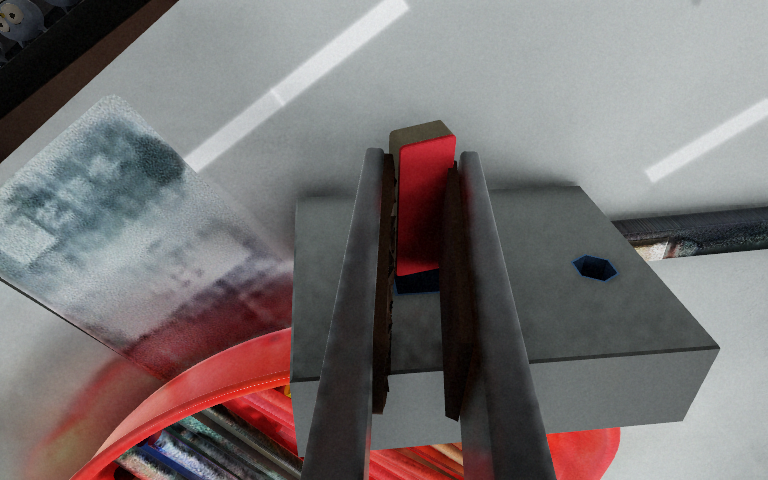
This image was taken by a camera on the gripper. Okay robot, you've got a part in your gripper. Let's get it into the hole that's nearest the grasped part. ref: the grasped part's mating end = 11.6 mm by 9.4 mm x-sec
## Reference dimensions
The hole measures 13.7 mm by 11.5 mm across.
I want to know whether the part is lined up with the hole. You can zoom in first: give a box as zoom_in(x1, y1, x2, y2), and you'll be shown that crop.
zoom_in(240, 120, 560, 440)
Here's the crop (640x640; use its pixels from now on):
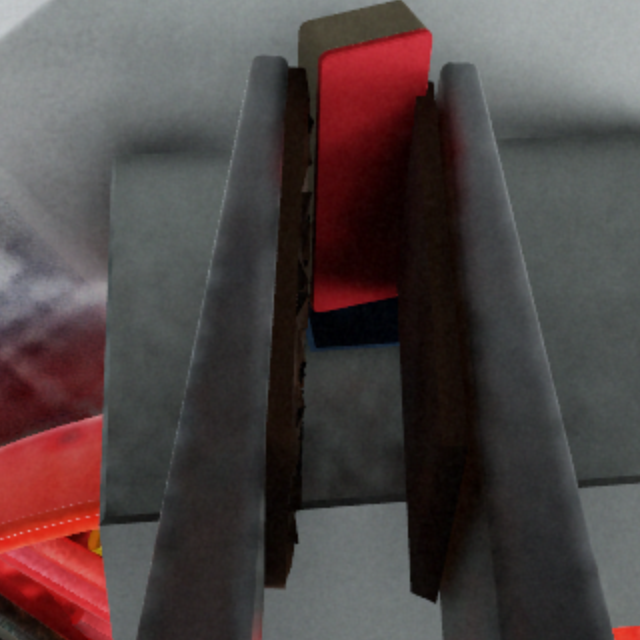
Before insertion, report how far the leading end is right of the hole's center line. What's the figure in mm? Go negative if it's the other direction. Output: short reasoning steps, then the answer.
Leading end at (346, 285), hole at (361, 316)
Gap along the axis ≈ 8.7 mm
Pushed straight in, it lands at (343, 340)
Its miss has a component of 16.8 px left
Scale that way ≈ 7.83 px/mm
Offset = 16.8 / 7.83 = 2.1 mm
Answer: -2.1
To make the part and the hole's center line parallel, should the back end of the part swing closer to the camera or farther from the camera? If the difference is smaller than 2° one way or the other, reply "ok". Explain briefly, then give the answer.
If it were straight, the part would be seen about 53° from end-on
It's seen about 54° from end-on
Its back end leans 54 - 53 = 1° farther from the camera, so its leading end points closer to the camera
Answer: ok
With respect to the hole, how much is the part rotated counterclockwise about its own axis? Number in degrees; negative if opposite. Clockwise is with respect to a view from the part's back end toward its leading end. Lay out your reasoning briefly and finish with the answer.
Across its leading end, its midline runs from (302, 291) to (389, 279)
Matched to the hole, that would run from (301, 288) to (391, 282)
So it's rolled about 7° counterclockwise
Answer: +7
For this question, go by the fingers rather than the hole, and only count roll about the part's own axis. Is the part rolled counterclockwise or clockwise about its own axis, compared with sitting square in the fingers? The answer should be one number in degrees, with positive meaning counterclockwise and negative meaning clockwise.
+16
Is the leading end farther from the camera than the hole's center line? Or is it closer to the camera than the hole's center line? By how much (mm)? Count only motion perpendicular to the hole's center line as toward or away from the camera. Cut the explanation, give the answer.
5.2 mm closer
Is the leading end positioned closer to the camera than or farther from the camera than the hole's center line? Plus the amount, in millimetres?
5.2 mm closer
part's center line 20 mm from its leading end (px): (354, 139)
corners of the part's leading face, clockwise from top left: (292, 269), (378, 258), (402, 302), (312, 314)
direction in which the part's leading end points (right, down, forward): [-0.01, 0.83, 0.56]
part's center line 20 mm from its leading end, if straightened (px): (355, 140)
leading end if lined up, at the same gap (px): (365, 261)
